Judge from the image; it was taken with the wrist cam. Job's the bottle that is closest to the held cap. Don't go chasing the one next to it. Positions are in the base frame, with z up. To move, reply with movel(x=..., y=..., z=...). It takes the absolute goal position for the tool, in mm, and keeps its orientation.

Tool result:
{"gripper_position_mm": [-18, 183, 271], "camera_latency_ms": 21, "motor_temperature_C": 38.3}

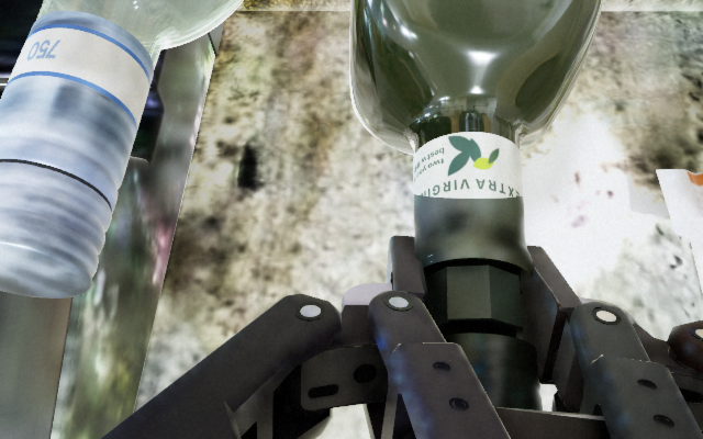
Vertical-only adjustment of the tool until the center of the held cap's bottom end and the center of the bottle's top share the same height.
movel(x=-18, y=183, z=268)

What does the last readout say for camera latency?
21 ms
